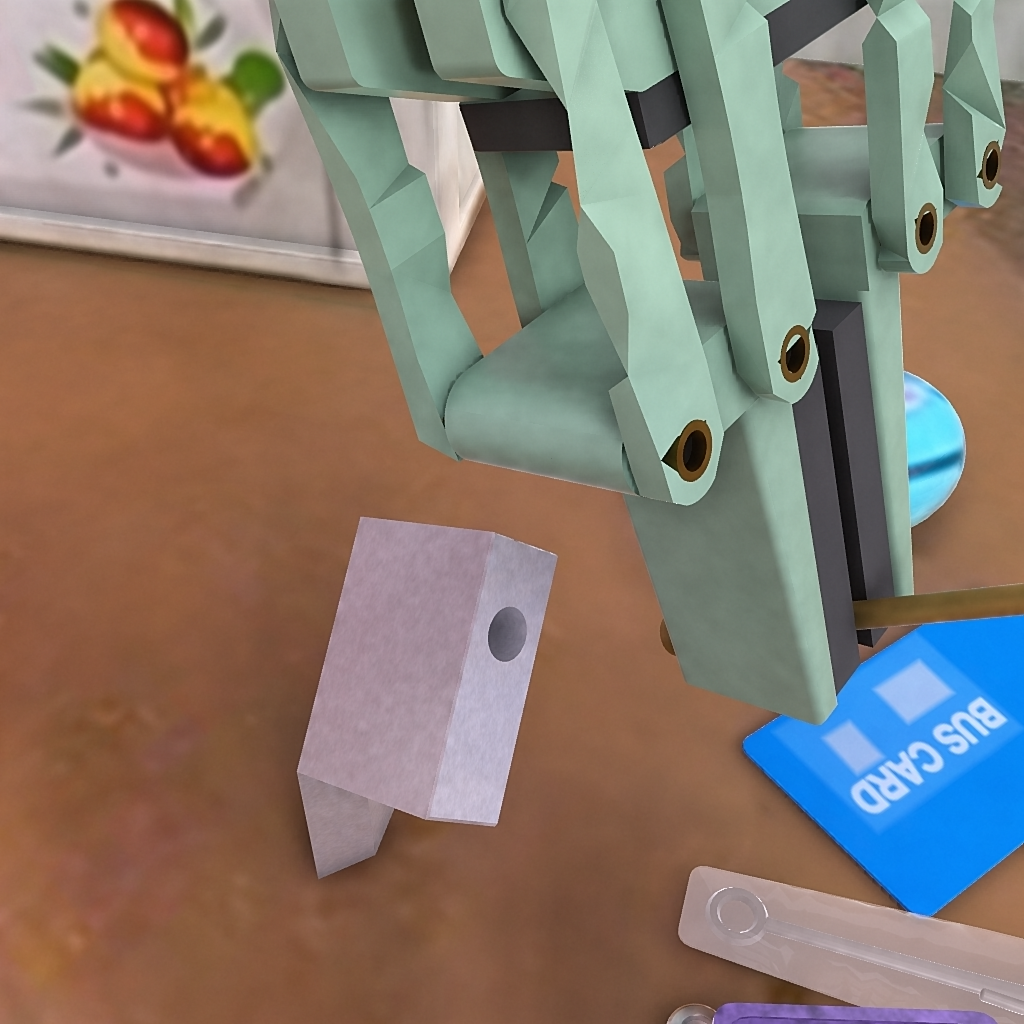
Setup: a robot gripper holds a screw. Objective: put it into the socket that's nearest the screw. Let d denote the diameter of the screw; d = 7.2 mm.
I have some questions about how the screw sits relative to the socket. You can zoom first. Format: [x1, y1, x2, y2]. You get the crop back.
[410, 410, 720, 720]
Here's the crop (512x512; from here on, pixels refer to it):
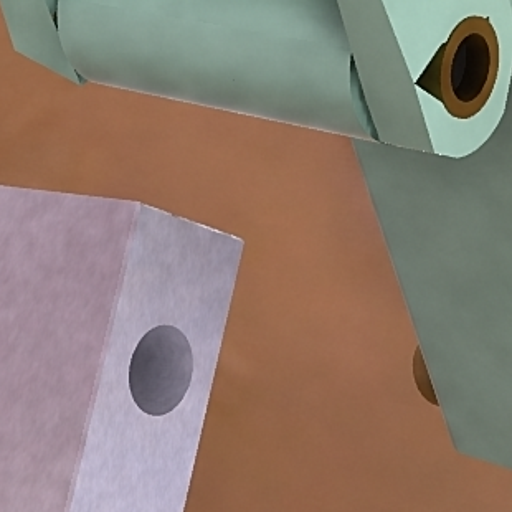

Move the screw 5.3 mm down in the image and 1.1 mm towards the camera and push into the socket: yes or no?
No. Tilt the screw's back end 11° down in the image and 12° away from the camera, pivoting on its leading end. Then make that move, and slide it straight in.
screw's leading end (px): [440, 368]
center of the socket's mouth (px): [161, 370]
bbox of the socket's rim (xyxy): [129, 324, 192, 415]
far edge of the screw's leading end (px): [467, 372]
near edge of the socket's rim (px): [129, 364]
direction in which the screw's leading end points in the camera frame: [-0.59, 0.15, 0.79]
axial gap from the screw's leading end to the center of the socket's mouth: 35.1 mm
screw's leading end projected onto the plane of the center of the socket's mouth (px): [177, 323]
